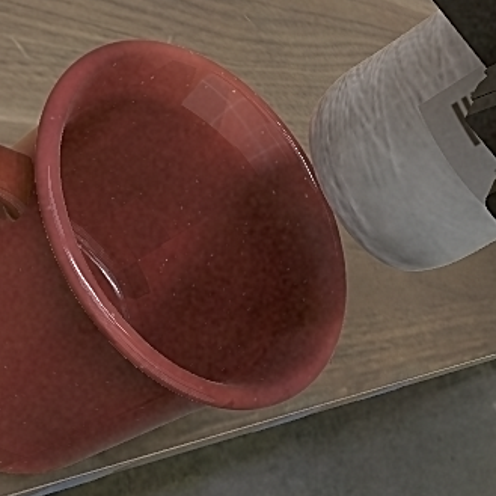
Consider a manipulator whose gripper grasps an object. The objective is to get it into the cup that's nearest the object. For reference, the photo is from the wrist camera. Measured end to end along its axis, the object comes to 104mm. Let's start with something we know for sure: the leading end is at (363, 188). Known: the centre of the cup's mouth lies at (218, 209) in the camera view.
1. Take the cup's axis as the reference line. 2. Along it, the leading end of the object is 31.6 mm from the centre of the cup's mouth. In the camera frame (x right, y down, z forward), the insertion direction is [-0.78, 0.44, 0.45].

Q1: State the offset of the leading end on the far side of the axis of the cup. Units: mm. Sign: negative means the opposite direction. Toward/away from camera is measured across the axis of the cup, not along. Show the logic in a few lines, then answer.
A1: Leading end at (363, 188), cup at (218, 209)
Gap along the axis ≈ 31.6 mm
Pushed straight in, it lands at (266, 241)
Its miss has a component of 25.8 px farther from the camera
Scale that way ≈ 2.58 px/mm
Offset = 25.8 / 2.58 = 10.0 mm
Final answer: +10.0
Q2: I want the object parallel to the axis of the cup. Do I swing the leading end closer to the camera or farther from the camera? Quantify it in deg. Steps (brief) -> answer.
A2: If it were straight, the object would be seen about 59° from end-on
It's seen about 63° from end-on
Its back end leans 63 - 59 = 4° farther from the camera, so its leading end points closer to the camera
Final answer: 4 degrees farther
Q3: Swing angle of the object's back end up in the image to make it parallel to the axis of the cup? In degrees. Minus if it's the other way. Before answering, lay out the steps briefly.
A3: Leading end at (363, 188)
20 mm back along its center line: (432, 147)
If it were straight, that would be at (431, 150)
The difference has a component of 2.0 px up in the image
At about 4.48 px/mm, that's 2.0 / 4.48 = 0.4 mm
Its back end leans asin(0.4 / 20) = 1° that way, so its leading end points down in the image
Final answer: -1
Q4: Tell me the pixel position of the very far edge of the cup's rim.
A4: (307, 164)
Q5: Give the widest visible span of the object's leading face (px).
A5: 179
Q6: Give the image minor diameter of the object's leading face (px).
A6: 80
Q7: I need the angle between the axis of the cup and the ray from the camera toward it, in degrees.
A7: 51
